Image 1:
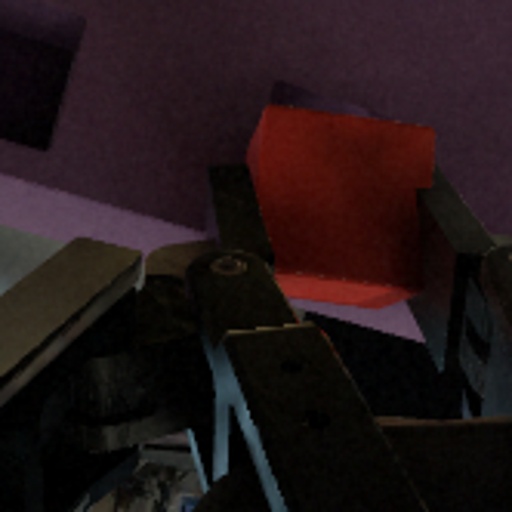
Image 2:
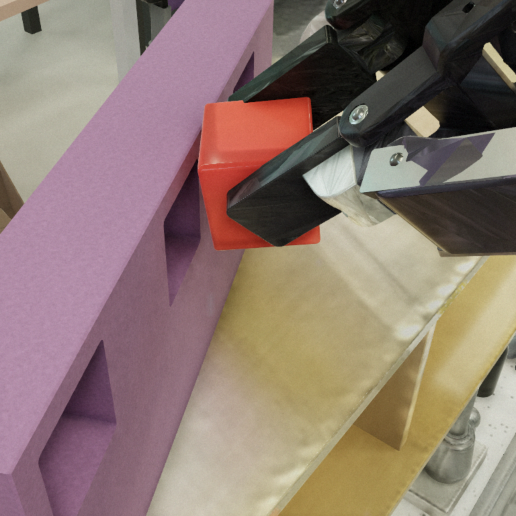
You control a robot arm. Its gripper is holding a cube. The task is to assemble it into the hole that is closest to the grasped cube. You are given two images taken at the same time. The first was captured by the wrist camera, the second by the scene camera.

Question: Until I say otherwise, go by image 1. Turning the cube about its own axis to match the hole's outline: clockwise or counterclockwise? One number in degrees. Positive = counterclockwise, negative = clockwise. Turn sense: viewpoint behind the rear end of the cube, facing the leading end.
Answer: -5.3
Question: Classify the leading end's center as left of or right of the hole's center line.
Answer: Left
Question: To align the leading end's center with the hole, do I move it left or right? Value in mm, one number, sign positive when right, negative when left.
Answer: 8
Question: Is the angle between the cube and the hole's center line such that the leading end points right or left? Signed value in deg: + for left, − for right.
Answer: -12.7
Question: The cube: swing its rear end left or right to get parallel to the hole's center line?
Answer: Right
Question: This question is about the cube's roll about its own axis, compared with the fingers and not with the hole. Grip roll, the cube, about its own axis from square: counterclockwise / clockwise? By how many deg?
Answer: Clockwise, 8.7°
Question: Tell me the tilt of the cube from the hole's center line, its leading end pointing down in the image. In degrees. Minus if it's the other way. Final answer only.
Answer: -5.0
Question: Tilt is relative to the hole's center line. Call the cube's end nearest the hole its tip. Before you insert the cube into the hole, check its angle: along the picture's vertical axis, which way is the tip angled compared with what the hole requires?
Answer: Up
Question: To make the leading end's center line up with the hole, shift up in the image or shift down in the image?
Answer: Up
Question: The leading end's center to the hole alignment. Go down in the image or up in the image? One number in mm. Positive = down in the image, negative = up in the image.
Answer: -16
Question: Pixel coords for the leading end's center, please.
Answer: (312, 227)
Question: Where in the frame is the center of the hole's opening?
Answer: (331, 165)
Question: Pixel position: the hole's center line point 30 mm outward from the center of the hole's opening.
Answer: (399, 113)
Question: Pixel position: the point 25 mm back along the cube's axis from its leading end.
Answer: (339, 200)
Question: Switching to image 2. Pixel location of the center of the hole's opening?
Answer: (183, 232)
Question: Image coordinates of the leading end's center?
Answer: (208, 177)
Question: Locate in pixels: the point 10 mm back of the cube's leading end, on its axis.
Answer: (245, 174)
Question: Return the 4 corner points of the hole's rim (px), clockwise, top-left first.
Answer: (197, 156), (200, 240), (169, 309), (163, 222)
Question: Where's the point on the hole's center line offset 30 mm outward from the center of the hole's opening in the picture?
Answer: (286, 248)
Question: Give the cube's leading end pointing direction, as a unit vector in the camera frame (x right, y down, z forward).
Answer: [-0.99, 0.07, 0.08]
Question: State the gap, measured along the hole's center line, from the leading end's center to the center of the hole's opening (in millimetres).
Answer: 7 mm
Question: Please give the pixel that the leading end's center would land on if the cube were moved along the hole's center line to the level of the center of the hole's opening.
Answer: (185, 173)
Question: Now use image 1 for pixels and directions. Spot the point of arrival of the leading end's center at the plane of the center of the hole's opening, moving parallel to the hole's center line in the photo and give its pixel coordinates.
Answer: (300, 235)
